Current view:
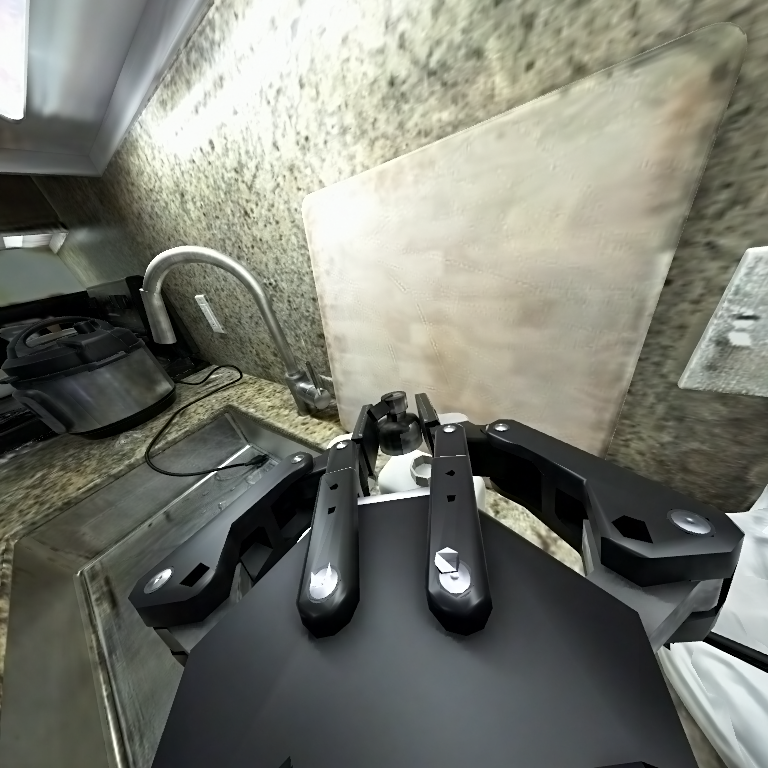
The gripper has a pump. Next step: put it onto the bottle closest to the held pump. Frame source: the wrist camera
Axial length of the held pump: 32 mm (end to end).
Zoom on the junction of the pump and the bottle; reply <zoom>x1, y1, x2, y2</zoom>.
<zoom>300, 380, 460, 540</zoom>
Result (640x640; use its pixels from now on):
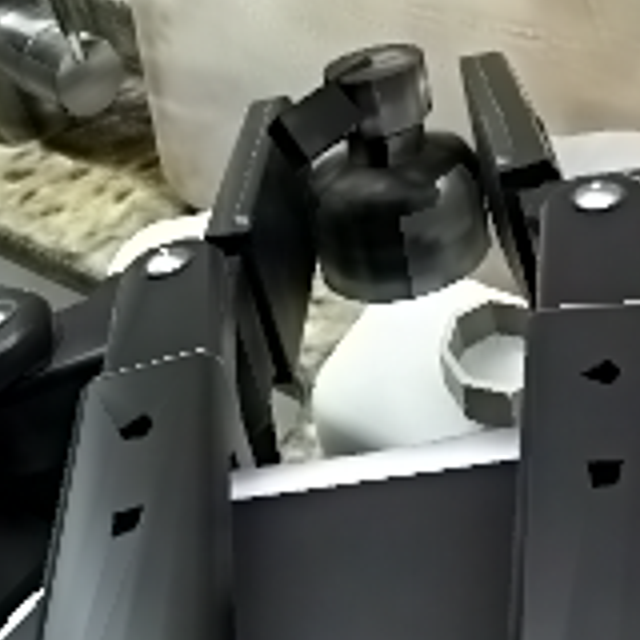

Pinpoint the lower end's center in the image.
(406, 256)

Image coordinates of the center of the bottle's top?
(499, 340)

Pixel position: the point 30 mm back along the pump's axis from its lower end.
(372, 63)

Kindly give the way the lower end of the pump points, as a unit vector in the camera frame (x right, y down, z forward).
[0.17, 0.95, 0.27]

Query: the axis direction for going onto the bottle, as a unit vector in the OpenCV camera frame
[0.17, 0.84, 0.52]

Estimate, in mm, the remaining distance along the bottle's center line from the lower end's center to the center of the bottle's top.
24.9 mm

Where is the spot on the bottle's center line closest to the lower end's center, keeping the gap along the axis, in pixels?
(484, 228)

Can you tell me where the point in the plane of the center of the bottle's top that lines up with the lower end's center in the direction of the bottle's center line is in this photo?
(427, 367)

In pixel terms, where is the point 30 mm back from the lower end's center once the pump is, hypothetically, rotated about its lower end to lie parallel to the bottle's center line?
(374, 92)

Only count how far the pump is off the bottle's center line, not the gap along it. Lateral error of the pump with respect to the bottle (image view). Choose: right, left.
Left

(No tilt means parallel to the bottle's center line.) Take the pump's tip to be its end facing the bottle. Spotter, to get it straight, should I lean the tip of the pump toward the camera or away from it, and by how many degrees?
Away from the camera, 16°

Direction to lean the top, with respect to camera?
Toward the camera.

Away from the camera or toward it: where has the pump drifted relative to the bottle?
Toward it
